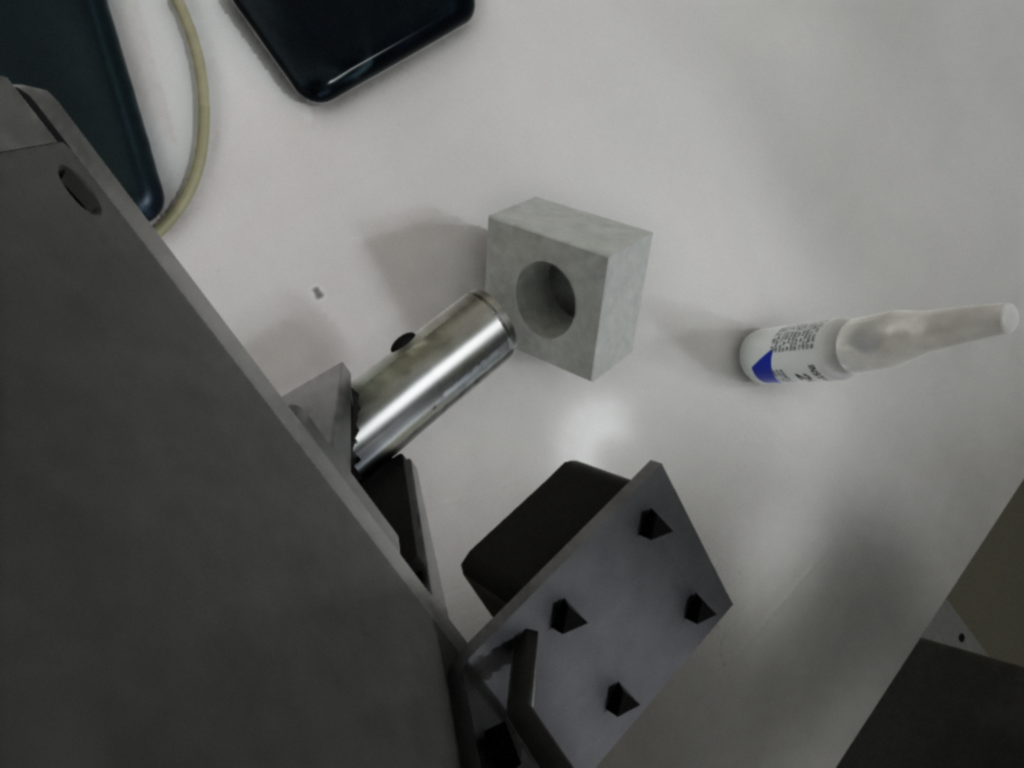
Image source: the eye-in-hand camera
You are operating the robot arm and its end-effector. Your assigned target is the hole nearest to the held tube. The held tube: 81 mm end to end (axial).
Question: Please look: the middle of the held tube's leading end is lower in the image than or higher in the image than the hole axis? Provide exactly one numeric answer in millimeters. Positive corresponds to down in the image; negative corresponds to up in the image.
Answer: -2
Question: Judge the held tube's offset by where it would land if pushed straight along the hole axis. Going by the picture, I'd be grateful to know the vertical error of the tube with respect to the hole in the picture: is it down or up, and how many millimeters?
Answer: Up, 2 mm
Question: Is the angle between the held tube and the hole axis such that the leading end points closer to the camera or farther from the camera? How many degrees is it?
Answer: Closer, 21°
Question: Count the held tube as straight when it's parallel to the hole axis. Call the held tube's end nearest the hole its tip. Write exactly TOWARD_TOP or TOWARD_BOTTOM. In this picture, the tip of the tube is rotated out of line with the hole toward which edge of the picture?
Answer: TOWARD_TOP
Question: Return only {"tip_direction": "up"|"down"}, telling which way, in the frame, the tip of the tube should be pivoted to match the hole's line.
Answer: {"tip_direction": "down"}
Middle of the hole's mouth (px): (544,300)
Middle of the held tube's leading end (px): (493,323)
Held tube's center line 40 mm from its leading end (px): (380,409)
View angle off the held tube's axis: 66°
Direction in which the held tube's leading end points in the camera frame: [0.72, -0.58, 0.38]
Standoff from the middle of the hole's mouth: 24 mm
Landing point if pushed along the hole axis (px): (542,295)
